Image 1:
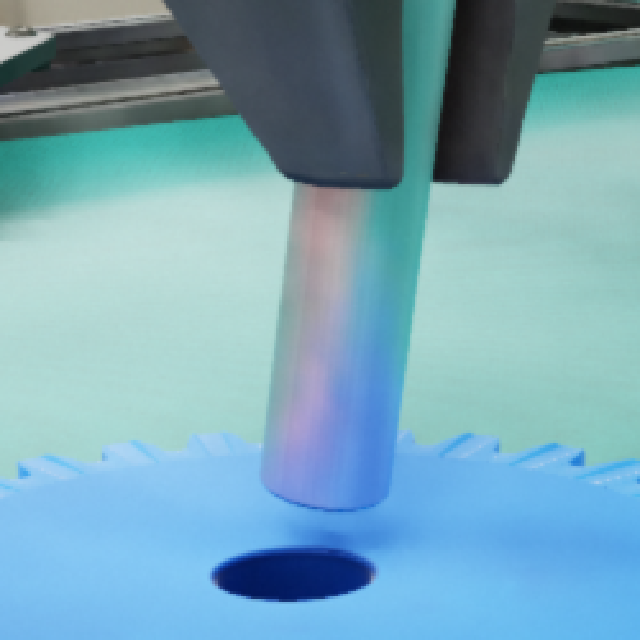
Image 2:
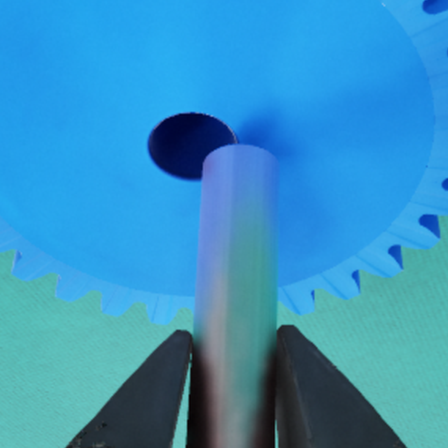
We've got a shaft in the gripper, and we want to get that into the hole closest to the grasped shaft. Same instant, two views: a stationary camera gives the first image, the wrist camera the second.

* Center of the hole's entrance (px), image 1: (294,572)
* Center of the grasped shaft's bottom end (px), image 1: (324,485)
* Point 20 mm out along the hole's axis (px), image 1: (288,355)
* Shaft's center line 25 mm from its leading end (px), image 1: (356,228)
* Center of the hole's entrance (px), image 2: (193,148)
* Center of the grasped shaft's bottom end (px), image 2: (241,165)
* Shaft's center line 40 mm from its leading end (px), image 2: (231,403)
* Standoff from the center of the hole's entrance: 5.7 mm
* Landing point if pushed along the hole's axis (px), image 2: (241,141)
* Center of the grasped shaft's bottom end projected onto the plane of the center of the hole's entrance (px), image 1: (325,545)

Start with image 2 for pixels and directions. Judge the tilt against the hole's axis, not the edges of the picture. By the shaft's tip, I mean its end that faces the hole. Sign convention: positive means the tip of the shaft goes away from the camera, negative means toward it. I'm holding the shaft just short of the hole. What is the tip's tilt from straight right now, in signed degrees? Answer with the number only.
-10

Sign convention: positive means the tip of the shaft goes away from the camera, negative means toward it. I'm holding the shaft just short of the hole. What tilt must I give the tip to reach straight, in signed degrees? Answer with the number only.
10

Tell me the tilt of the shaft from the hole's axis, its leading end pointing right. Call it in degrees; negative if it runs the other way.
+1

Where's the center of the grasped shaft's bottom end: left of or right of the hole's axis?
Right

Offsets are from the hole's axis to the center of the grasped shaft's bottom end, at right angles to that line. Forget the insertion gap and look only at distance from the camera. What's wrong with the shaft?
Too close to the camera.

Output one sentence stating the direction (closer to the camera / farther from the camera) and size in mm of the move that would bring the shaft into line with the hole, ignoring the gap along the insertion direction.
Move it 2.0 mm farther from the camera.
